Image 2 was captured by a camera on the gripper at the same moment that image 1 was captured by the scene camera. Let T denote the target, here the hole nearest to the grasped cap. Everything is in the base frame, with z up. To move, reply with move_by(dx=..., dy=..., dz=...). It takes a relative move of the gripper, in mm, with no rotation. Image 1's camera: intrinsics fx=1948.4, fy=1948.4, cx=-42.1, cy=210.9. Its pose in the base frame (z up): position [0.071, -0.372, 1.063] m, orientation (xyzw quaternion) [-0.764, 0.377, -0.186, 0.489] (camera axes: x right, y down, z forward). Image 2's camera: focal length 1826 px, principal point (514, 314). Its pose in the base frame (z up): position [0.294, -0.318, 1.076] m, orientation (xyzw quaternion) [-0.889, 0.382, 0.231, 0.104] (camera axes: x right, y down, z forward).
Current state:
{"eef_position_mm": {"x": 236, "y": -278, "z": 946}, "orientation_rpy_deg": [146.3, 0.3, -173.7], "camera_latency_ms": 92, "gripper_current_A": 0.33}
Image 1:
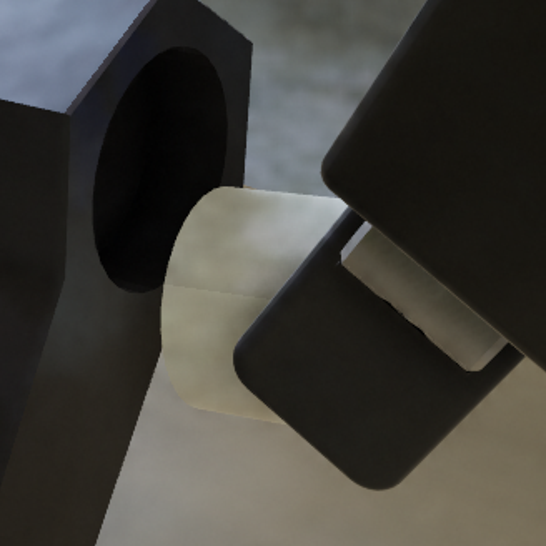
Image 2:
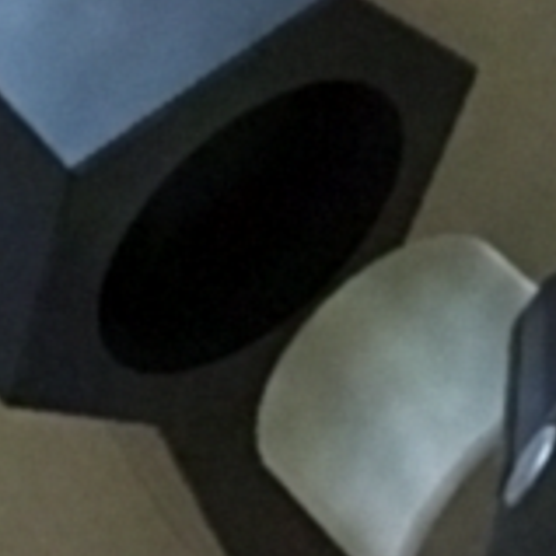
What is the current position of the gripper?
{"x": 236, "y": -278, "z": 946}
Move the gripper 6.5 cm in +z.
move_by(dx=0, dy=0, dz=65)
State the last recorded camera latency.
92 ms
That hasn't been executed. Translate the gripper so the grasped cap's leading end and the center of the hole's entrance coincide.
move_by(dx=5, dy=10, dz=12)
